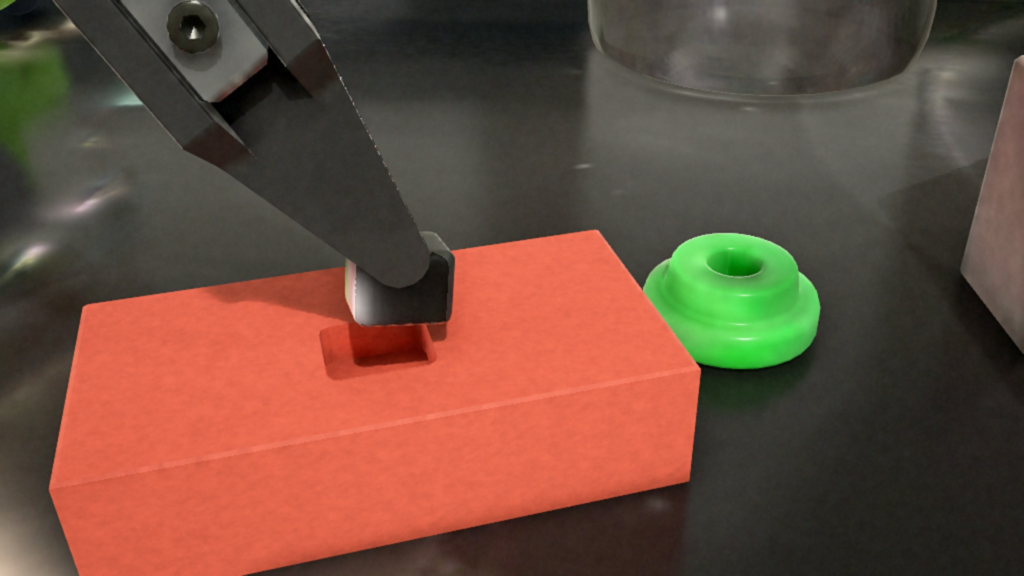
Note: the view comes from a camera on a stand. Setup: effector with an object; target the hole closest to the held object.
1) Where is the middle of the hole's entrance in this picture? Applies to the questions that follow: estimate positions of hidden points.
(377, 345)
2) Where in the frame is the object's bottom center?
(397, 313)
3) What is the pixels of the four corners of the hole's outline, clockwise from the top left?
(317, 328), (421, 311), (439, 362), (327, 382)
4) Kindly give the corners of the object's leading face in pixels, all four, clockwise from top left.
(343, 301), (434, 298), (453, 326), (356, 331)
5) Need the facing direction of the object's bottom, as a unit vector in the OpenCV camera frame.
[-0.07, 0.94, 0.32]
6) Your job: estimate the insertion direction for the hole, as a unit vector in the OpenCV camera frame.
[0.02, 0.85, 0.53]
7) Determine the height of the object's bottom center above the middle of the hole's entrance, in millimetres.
5 mm
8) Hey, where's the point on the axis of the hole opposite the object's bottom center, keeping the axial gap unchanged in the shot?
(373, 315)
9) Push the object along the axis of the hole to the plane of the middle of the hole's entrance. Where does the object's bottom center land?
(400, 343)
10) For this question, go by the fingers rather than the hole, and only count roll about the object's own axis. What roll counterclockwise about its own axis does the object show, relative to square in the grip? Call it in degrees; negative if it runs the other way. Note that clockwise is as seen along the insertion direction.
5
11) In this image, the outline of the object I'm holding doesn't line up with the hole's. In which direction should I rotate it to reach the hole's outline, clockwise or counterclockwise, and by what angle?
Clockwise, 2°.
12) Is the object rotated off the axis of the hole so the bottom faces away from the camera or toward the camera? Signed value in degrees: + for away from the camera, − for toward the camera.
-12
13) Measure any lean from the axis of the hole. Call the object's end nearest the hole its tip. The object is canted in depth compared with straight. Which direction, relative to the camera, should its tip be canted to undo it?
Away from the camera
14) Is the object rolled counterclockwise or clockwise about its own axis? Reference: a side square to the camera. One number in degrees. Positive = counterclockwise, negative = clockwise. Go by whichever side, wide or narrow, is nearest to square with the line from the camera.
12
